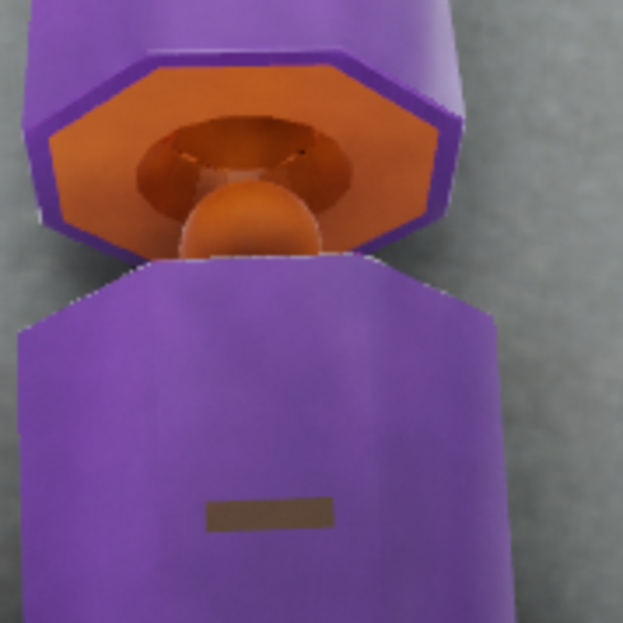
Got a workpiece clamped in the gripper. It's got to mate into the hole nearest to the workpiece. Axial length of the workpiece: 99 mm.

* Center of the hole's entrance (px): (244,175)
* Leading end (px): (248,190)
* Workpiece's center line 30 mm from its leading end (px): (265,554)
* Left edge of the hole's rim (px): (139,178)
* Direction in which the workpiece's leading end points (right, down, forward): [-0.05, -0.90, 0.43]
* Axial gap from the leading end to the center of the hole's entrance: 2.5 mm
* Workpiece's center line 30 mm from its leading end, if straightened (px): (260,553)
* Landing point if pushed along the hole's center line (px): (247,163)
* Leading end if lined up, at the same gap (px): (245,202)
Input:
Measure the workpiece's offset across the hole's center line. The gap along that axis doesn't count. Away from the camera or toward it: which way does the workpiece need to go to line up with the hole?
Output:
away
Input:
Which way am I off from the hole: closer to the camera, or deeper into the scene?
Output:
Closer to the camera.
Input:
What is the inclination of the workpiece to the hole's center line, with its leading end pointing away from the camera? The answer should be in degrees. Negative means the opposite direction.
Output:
-1
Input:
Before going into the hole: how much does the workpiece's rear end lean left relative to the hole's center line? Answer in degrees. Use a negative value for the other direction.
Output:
-1
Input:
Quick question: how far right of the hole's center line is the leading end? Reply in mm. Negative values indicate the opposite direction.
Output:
0.3
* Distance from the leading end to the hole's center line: 1.9 mm
